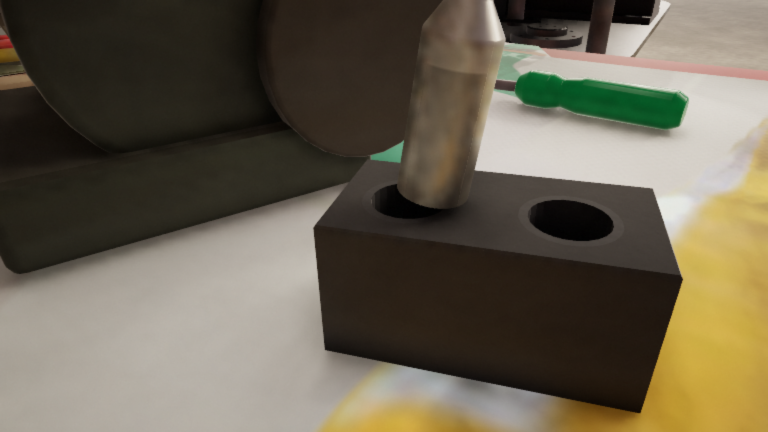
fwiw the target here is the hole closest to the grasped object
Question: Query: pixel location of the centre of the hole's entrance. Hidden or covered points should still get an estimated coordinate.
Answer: [408, 199]
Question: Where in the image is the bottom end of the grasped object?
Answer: [432, 191]
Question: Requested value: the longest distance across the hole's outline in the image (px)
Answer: 76
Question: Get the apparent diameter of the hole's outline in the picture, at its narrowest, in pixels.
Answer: 36
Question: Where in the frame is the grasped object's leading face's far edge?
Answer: [431, 175]
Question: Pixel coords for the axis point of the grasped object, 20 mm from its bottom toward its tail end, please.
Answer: [448, 109]
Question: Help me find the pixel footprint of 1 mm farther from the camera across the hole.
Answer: 1.9
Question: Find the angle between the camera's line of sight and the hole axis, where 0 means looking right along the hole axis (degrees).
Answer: 62
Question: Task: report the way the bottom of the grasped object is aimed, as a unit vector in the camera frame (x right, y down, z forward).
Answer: [-0.13, 0.85, 0.51]
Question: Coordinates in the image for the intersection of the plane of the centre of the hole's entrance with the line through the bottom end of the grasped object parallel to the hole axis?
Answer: [431, 202]
